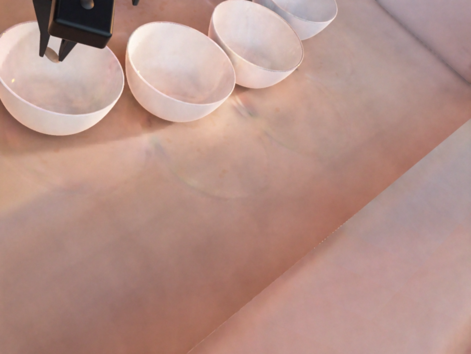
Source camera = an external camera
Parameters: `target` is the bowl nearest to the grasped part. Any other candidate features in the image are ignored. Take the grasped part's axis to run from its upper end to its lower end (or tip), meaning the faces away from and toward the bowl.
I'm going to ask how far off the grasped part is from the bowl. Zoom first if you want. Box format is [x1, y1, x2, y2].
[0, 0, 220, 220]
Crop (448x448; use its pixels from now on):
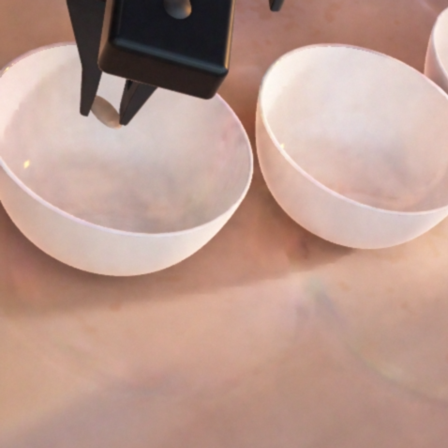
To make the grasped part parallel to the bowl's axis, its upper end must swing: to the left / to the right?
left
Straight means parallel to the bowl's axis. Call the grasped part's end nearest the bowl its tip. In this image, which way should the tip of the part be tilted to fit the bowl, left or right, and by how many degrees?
Right, 7 degrees
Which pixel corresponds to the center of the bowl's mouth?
(124, 134)
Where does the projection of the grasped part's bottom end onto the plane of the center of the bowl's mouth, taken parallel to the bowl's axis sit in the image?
(102, 119)
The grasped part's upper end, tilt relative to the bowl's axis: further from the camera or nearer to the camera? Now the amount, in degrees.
further, 1°
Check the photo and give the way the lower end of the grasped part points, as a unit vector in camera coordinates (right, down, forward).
[-0.50, 0.57, 0.65]
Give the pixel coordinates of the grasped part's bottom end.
(103, 113)
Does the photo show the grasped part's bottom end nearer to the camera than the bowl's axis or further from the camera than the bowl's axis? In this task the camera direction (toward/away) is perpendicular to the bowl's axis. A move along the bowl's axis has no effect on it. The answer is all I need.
further
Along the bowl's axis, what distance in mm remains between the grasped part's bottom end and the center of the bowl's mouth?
3.3 mm
